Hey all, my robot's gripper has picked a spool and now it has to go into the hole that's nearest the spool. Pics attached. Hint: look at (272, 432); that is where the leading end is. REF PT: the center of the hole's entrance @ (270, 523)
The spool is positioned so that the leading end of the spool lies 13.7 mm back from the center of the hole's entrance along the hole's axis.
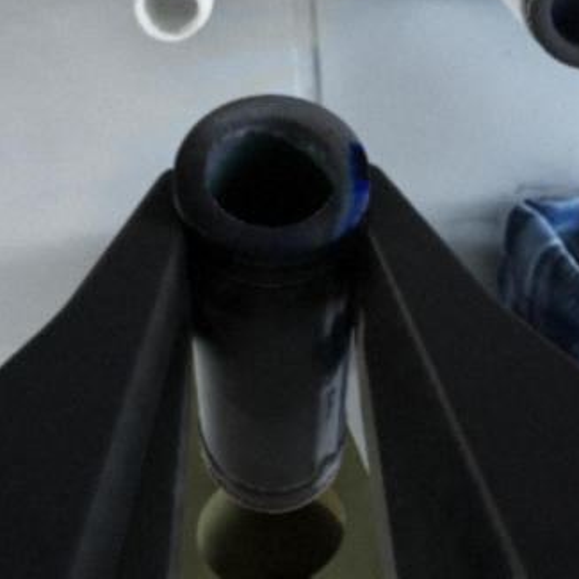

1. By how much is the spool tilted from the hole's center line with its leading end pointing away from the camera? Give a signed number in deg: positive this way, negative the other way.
28
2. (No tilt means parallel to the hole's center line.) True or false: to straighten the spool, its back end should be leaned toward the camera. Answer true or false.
false
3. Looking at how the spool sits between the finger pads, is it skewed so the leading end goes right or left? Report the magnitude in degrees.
0°
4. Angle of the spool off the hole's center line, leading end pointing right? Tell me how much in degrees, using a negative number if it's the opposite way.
-3
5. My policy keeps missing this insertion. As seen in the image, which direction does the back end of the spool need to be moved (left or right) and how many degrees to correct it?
Left, 3 degrees
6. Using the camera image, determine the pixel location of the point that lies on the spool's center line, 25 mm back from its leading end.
(272, 335)
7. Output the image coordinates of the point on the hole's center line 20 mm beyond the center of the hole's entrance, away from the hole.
(254, 393)
